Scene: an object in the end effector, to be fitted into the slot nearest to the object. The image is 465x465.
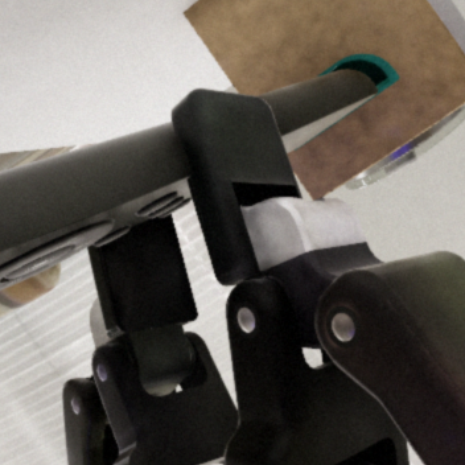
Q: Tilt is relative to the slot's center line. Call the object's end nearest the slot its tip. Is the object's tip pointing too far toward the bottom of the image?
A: No
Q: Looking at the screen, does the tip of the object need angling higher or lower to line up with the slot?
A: Lower
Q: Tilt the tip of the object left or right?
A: Left
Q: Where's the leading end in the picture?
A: x=325, y=104
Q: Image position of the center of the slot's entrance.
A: x=332, y=95
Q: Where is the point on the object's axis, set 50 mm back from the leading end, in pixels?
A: x=231, y=141
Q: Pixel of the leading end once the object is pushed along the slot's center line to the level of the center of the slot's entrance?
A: x=331, y=98
